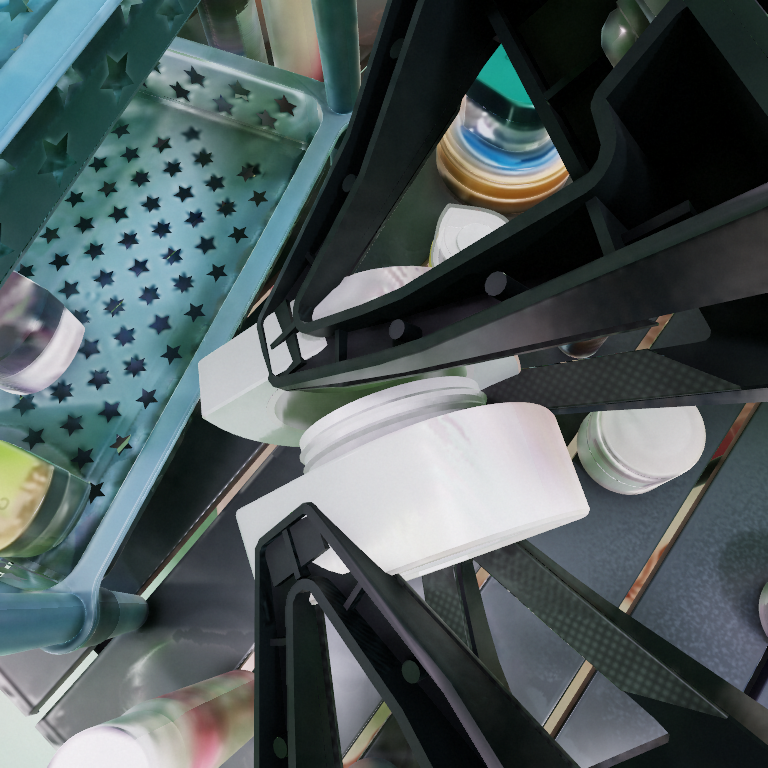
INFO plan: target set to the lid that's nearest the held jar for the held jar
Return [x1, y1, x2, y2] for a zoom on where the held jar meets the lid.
[250, 230, 660, 640]
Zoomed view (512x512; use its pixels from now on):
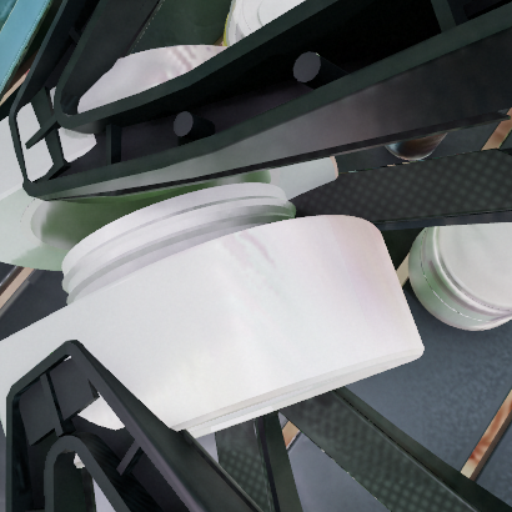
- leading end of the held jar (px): [175, 235]
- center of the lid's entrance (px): [152, 208]
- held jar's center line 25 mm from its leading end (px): [229, 395]
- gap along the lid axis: 5 mm
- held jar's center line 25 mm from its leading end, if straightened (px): [213, 399]
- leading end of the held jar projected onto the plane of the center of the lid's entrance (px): [167, 203]

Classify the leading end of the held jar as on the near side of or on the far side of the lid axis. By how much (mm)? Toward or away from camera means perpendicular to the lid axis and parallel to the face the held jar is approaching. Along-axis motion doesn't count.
near side, 1 mm

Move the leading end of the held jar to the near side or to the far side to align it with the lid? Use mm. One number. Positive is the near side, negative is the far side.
-1

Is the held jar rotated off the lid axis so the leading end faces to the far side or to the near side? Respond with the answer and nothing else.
near side

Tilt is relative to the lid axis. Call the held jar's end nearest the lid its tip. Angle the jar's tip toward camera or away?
away

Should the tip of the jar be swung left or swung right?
It should be swung right.

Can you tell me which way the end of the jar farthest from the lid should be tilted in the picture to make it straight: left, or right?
Left
